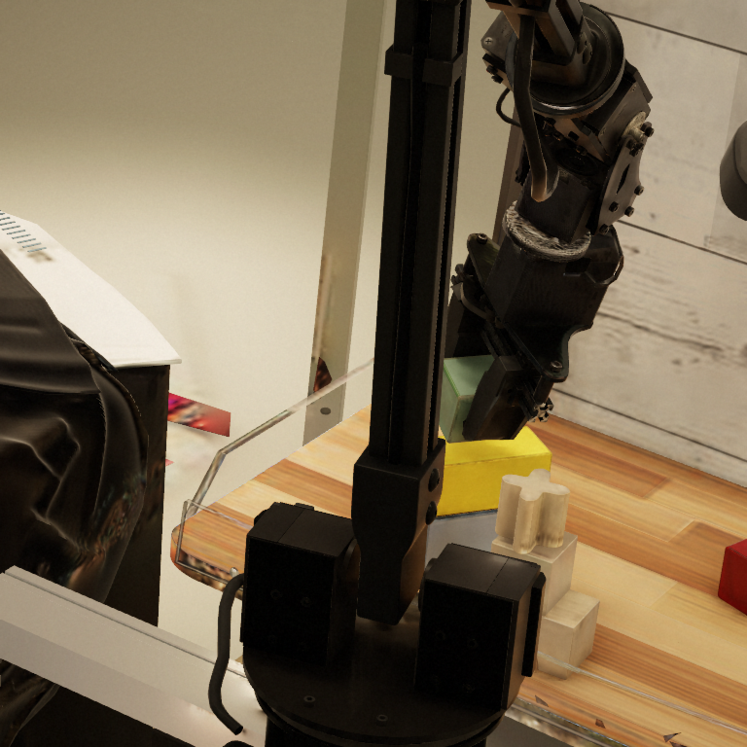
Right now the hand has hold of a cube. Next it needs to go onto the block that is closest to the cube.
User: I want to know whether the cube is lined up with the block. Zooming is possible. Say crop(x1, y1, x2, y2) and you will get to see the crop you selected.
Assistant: crop(350, 300, 660, 610)
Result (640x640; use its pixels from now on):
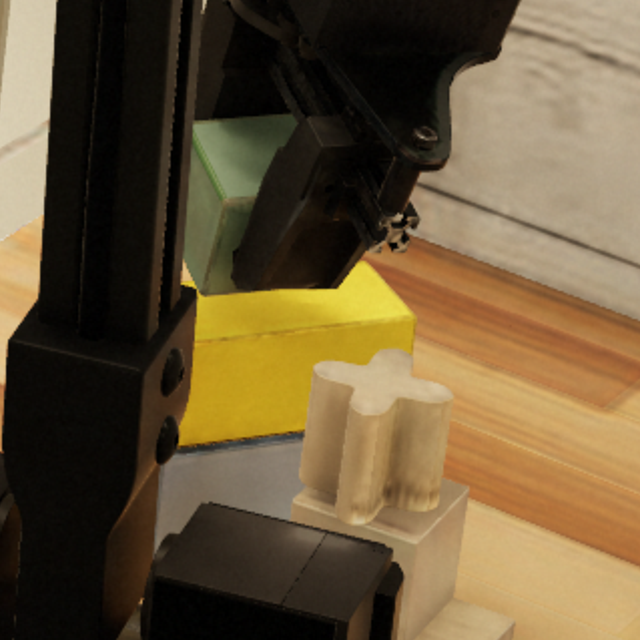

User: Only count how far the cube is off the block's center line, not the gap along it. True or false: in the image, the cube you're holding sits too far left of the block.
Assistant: True

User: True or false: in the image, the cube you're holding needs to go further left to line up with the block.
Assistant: False

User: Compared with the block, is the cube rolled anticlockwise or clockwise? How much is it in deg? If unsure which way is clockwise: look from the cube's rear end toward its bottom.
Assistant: 2.5° clockwise

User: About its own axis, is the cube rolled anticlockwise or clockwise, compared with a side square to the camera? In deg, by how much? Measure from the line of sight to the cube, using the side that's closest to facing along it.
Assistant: 29.6° anticlockwise

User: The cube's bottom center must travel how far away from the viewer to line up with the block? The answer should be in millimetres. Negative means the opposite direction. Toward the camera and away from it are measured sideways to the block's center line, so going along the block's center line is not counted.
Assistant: 18

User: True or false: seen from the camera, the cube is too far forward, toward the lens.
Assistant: True

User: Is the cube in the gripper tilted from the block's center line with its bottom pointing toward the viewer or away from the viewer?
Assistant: away

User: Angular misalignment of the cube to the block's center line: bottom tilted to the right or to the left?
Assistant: left
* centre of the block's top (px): (276, 300)
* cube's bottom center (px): (239, 251)
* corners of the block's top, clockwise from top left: (133, 285), (367, 257), (419, 316), (182, 345)
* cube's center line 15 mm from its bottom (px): (252, 202)
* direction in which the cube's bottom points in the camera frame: [-0.17, 0.74, 0.64]

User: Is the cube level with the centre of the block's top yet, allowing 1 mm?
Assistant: no
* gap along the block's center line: 21 mm
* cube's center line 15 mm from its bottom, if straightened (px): (246, 193)
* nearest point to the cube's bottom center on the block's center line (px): (286, 219)
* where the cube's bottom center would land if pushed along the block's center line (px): (228, 333)
